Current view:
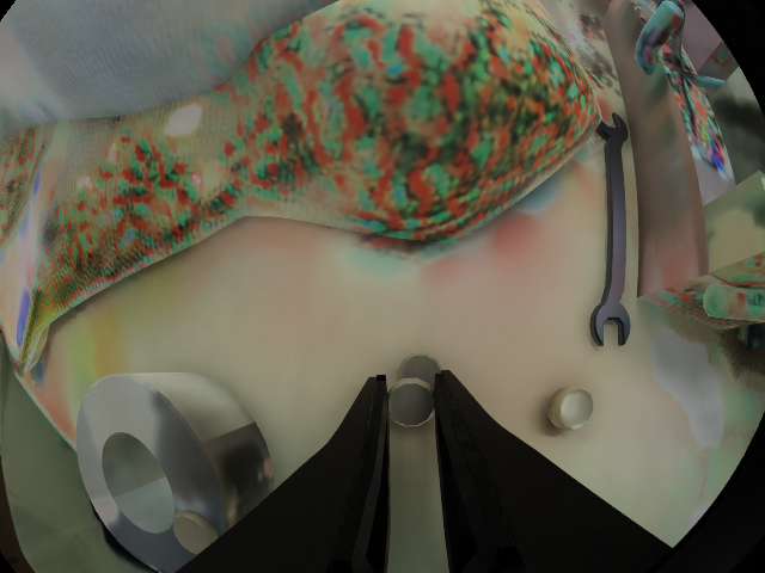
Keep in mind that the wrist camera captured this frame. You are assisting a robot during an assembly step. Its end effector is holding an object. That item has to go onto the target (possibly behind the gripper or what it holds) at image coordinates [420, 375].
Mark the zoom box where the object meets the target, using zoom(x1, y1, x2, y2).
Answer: zoom(320, 330, 490, 500)
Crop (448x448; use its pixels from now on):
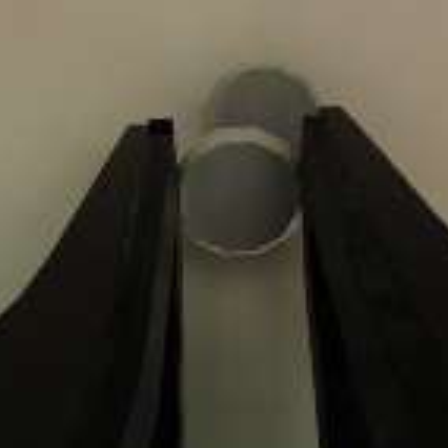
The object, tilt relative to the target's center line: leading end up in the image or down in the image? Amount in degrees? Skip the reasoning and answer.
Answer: up, 8°
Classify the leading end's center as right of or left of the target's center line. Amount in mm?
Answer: left, 3.5 mm
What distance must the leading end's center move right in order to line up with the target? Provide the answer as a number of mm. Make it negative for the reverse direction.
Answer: 3.5
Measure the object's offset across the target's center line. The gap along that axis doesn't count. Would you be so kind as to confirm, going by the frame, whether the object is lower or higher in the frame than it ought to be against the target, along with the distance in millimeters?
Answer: Lower, 7.9 mm
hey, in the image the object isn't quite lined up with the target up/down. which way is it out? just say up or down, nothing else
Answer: down
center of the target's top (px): [264, 121]
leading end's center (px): [238, 187]
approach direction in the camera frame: [0.07, 0.21, 0.98]
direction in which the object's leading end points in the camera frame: [0.06, 0.07, 1.00]
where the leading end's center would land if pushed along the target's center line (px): [237, 180]
